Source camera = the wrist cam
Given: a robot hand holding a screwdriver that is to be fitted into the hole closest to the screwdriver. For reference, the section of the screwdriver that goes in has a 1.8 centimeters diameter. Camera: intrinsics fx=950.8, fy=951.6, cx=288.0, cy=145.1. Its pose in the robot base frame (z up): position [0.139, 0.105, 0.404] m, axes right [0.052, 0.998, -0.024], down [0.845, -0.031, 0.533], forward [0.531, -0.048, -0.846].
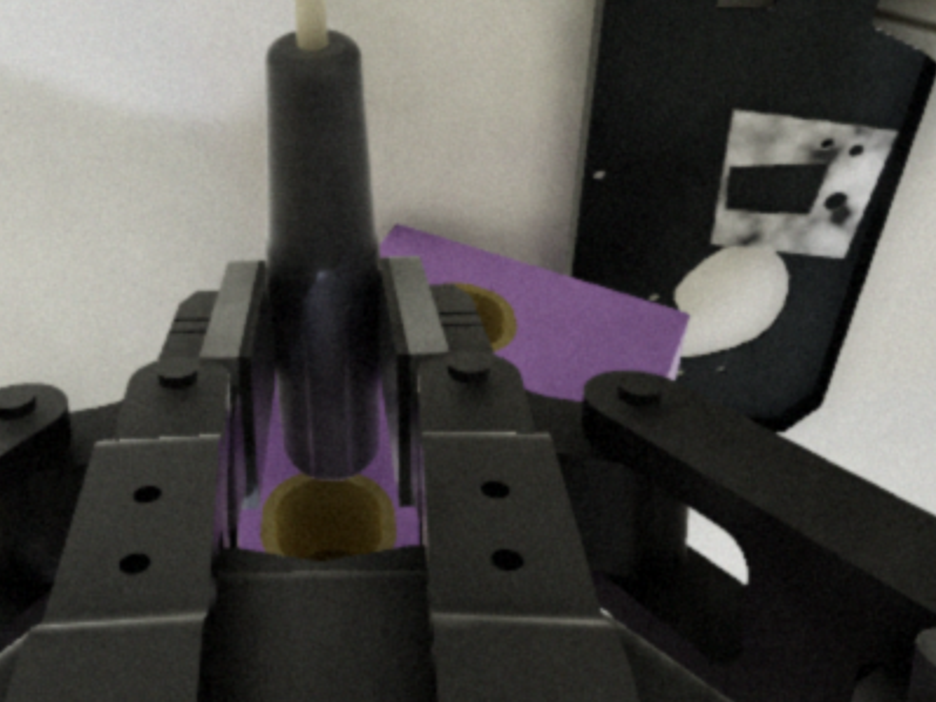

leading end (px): [332, 449]
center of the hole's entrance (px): [328, 522]
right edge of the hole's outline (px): [384, 520]
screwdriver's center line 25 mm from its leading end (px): [327, 349]
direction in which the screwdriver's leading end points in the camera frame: [0.06, 0.85, 0.53]
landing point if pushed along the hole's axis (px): [334, 498]
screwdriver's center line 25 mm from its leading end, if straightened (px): [327, 349]
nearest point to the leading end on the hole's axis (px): [325, 473]

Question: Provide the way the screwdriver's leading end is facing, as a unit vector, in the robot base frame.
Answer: [1.00, 0.01, 0.01]

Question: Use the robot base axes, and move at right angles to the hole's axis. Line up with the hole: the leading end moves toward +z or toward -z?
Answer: +z

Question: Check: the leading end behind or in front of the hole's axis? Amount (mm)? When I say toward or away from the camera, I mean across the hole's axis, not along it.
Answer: 5.2 mm behind

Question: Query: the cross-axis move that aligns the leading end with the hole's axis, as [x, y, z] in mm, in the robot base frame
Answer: [0.0, -1.2, 5.3]

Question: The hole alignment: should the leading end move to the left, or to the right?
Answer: left

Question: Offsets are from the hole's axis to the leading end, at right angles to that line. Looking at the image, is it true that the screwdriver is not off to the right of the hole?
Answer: No

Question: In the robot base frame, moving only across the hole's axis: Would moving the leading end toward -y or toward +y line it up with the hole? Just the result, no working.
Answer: -y
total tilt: 0.5°
